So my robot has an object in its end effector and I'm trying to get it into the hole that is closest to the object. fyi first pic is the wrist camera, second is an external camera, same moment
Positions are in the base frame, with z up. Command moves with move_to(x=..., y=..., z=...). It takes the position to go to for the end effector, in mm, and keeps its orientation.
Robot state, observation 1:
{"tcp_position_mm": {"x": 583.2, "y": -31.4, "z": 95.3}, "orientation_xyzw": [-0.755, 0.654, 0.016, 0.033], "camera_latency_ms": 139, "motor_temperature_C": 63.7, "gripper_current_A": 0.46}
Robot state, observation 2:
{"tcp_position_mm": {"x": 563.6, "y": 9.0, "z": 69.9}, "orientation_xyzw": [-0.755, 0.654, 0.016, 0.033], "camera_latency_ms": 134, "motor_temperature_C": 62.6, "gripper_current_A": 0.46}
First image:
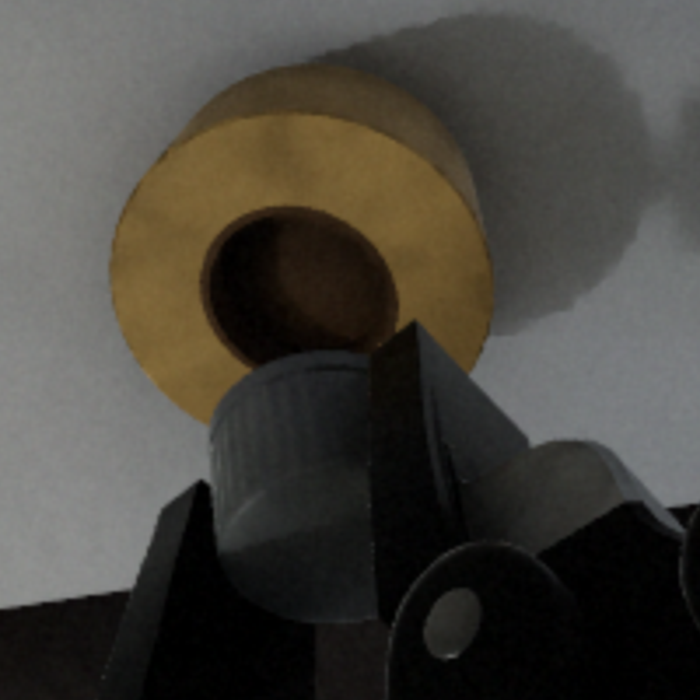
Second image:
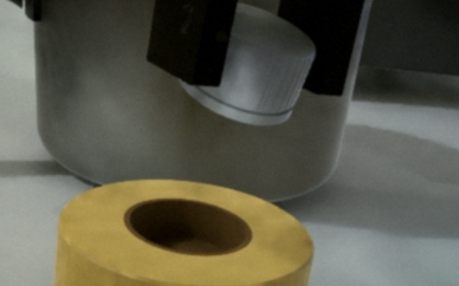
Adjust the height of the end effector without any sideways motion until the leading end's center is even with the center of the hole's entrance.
move_to(x=563.6, y=9.0, z=34.7)
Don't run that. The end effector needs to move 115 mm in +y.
move_to(x=563.6, y=124.0, z=69.9)
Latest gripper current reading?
0.46 A
